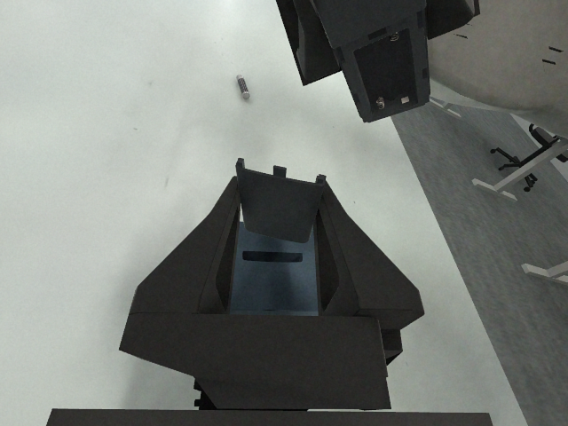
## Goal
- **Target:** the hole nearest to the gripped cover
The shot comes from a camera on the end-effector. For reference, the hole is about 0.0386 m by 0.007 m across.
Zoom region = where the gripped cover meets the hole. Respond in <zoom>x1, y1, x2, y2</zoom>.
<zoom>200, 150, 340, 290</zoom>
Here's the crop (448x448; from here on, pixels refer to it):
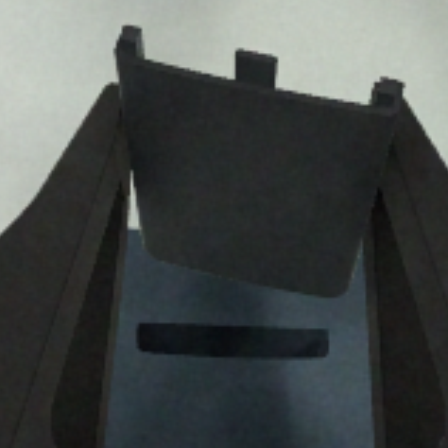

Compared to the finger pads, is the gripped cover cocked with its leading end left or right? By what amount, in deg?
right, 0.6 deg

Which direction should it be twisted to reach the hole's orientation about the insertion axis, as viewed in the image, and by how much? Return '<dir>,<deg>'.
counterclockwise,13.3

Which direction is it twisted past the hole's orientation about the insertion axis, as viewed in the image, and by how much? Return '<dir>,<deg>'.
clockwise,13.3

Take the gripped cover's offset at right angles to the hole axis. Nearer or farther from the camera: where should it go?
nearer

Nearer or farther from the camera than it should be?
farther

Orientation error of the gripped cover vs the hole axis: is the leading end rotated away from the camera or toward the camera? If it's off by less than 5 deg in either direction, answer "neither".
neither

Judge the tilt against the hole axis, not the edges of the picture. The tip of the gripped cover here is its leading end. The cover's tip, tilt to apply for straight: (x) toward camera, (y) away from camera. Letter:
x

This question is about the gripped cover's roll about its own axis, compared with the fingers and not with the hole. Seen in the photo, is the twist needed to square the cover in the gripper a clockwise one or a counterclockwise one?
It's a counterclockwise twist.

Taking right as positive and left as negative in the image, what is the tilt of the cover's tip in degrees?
4.3°
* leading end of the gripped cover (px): [246, 270]
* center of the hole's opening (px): [233, 341]
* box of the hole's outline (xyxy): [136, 322, 328, 358]
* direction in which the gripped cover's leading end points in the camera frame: [-0.05, 0.51, 0.86]
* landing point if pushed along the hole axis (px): [233, 323]
